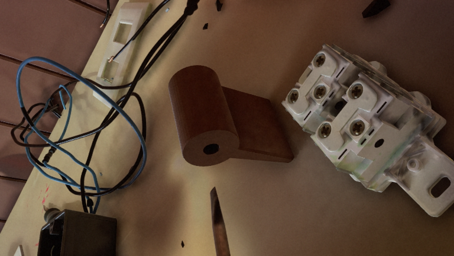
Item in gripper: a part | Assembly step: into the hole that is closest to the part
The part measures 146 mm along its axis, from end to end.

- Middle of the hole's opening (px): [211, 149]
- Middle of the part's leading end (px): [212, 189]
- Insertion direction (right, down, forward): [-0.24, -0.75, 0.62]
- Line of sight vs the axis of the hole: 54.1°
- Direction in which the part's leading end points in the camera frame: [-0.15, -0.57, 0.81]
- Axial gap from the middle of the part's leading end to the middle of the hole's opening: 24.1 mm
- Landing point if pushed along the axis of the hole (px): [200, 143]
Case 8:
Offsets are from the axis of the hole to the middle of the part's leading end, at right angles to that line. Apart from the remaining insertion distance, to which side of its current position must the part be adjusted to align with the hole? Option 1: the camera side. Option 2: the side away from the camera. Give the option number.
2
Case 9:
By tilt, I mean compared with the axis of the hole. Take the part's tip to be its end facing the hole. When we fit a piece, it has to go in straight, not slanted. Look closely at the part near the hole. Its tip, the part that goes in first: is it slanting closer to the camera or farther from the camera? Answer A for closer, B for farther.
B
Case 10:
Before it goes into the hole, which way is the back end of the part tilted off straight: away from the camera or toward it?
The back end is tilted 15.4° toward the camera.
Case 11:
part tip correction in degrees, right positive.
-3.3
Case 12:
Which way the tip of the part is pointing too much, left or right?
It points too much to the right.
